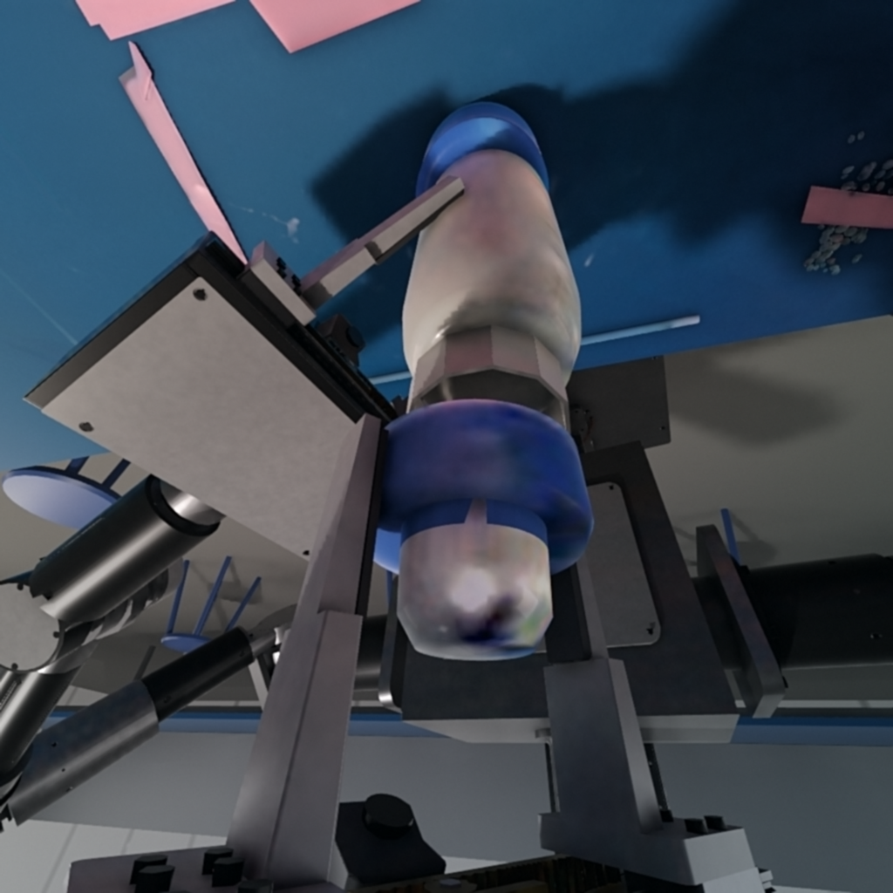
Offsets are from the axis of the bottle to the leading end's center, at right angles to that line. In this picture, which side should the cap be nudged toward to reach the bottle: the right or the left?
It should be nudged toward the right.

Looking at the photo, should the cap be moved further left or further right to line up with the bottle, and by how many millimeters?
Further right, 4.6 mm

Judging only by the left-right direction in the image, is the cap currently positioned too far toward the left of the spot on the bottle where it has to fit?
Yes

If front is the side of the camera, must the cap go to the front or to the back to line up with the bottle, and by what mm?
To the back, 3.2 mm.

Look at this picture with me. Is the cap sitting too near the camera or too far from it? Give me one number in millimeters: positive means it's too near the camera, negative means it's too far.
+3.2 mm

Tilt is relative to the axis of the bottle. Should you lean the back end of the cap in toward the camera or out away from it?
toward
